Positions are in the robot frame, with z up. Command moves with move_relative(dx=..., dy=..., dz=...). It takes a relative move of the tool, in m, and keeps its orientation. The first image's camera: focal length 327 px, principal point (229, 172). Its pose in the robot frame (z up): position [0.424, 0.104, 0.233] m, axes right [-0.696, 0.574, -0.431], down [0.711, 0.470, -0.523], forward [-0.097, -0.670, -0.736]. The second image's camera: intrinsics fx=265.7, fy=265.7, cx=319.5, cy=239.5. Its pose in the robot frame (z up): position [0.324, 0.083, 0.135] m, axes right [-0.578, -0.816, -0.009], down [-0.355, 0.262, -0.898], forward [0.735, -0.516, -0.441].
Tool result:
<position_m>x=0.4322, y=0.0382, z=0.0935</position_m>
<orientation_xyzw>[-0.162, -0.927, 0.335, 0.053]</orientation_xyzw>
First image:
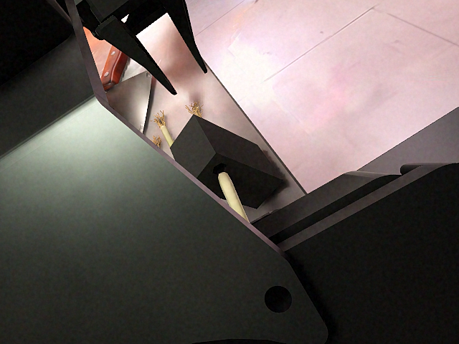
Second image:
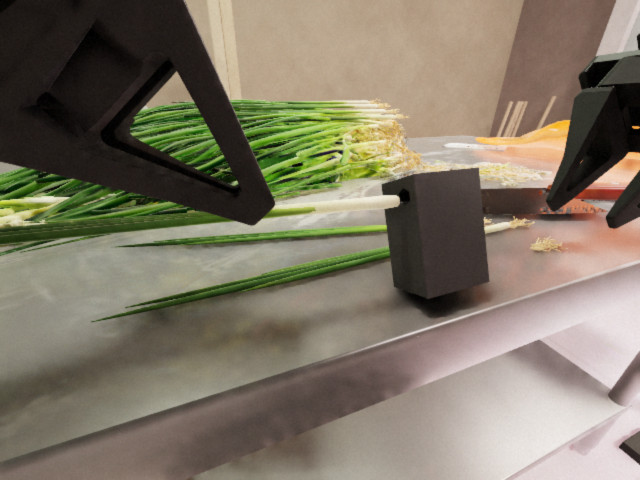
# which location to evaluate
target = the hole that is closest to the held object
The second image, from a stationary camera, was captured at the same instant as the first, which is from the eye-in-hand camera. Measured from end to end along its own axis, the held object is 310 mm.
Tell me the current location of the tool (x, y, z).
x=0.4322, y=0.0382, z=0.0935
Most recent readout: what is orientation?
[-0.162, -0.927, 0.335, 0.053]
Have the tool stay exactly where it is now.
move_relative(dx=0.0000, dy=0.0000, dz=0.0000)
